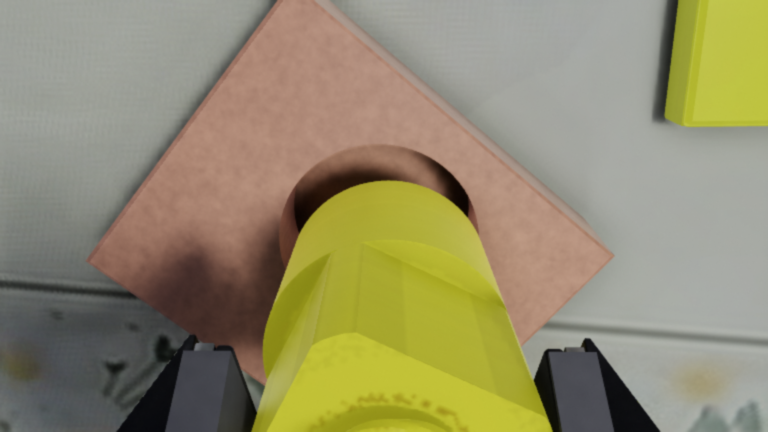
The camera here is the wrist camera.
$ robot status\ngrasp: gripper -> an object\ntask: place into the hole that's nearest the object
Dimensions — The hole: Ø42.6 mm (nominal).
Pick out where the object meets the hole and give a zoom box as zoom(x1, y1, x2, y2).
zoom(150, 22, 560, 432)
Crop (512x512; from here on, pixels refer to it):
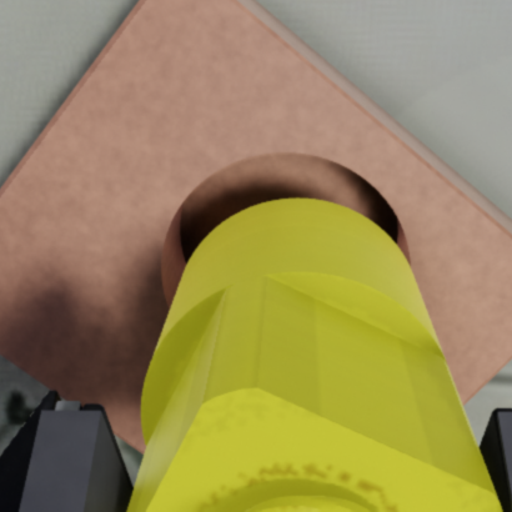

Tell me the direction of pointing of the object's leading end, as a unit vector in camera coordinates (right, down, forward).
[0.00, -0.32, 0.95]

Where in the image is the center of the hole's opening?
(285, 274)

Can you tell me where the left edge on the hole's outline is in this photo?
(161, 268)

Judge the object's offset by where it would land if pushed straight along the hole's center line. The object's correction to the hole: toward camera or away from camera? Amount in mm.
Toward camera, 6.0 mm.

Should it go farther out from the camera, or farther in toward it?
Farther in toward the camera, 6.0 mm.

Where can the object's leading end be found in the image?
(297, 314)

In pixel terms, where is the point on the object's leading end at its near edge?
(304, 197)

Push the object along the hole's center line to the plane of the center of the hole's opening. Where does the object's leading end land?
(298, 307)

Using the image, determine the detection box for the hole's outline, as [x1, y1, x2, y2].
[162, 152, 410, 385]

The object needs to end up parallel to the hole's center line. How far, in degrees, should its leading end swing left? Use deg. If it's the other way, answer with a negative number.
-1

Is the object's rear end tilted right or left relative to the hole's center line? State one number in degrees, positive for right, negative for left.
1

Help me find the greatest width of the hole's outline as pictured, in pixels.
249 px

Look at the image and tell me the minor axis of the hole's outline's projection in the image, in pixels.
232 px

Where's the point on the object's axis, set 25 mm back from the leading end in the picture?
(298, 384)

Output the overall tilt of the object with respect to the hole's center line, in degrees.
1°
